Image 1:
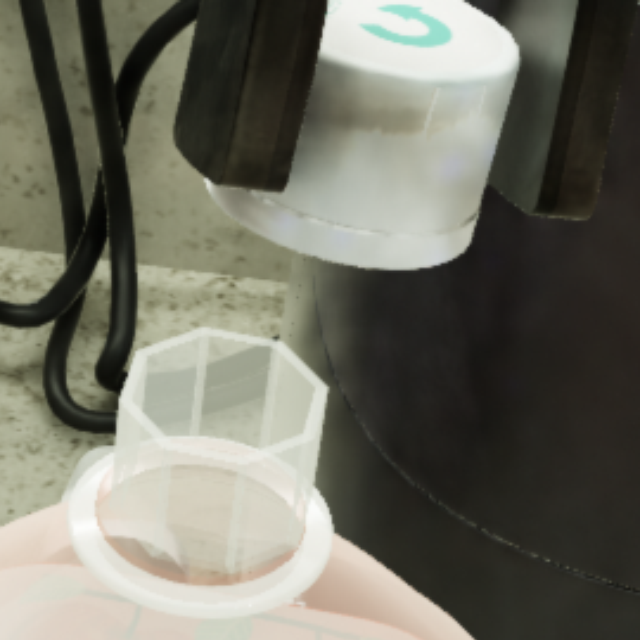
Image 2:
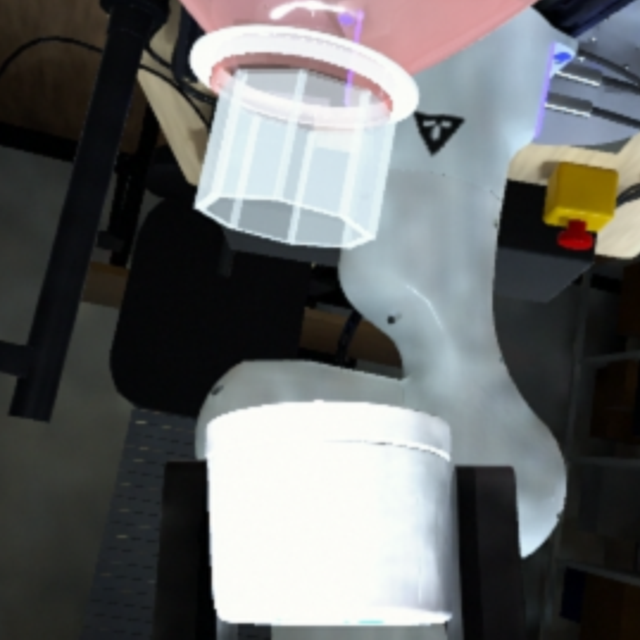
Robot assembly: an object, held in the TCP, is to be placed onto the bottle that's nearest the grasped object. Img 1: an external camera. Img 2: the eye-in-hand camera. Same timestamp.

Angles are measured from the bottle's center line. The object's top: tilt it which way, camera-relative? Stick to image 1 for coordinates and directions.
Toward the camera.
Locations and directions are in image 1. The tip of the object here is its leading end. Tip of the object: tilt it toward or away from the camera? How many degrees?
Away, 12°
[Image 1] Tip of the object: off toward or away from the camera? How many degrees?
Toward, 12°
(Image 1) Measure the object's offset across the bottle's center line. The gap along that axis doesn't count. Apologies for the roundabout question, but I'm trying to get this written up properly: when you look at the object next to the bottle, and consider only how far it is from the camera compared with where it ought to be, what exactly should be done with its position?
Move it closer to the camera
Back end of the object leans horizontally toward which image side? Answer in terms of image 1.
Right
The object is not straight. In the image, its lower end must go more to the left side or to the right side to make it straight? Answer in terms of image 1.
right
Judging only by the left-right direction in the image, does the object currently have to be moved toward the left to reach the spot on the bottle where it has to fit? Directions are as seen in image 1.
Yes
